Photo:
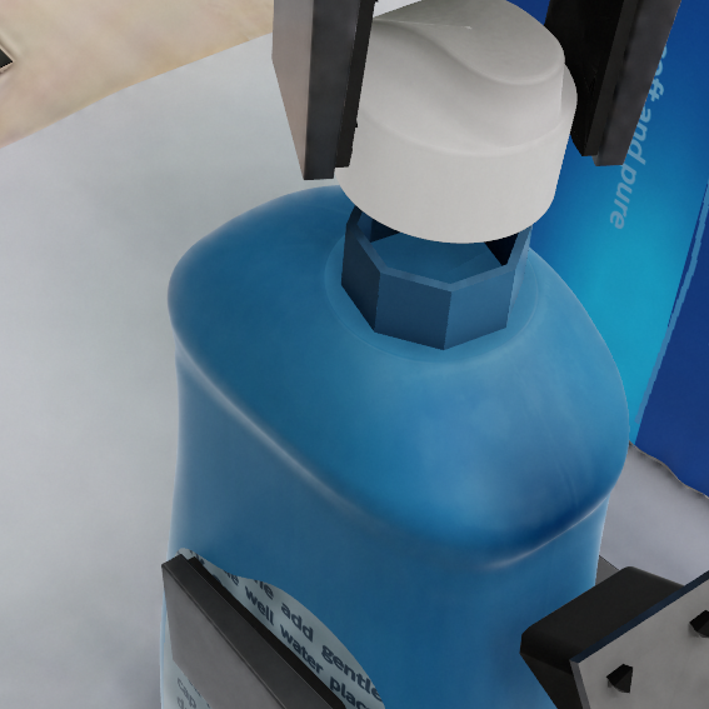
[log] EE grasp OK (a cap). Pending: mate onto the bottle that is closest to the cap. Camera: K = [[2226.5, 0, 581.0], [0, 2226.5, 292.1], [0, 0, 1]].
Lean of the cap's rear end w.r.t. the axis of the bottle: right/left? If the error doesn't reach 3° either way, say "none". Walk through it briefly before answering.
Bottom at (445,168)
20 mm back along its center line: (464,53)
If it were straight, that would be at (459,60)
The difference has a component of 4.7 px right
At about 7.48 px/mm, that's 4.7 / 7.48 = 0.6 mm
Its rear end leans asin(0.6 / 20) = 2° that way, so its bottom points left
So: none

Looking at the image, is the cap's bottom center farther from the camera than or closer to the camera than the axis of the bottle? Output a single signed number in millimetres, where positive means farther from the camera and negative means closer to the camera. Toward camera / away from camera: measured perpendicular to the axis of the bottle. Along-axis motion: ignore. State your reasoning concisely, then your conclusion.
Bottom at (445,168), bottle at (440,222)
Gap along the axis ≈ 7.8 mm
Pushed straight on, it lands at (440,208)
Its miss has a component of 13.8 px farther from the camera
Scale that way ≈ 4.93 px/mm
Offset = 13.8 / 4.93 = 2.8 mm
So: 2.8

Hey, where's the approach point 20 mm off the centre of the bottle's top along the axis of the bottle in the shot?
(453,118)

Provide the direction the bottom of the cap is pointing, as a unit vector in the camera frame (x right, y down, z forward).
[-0.17, 0.74, 0.66]
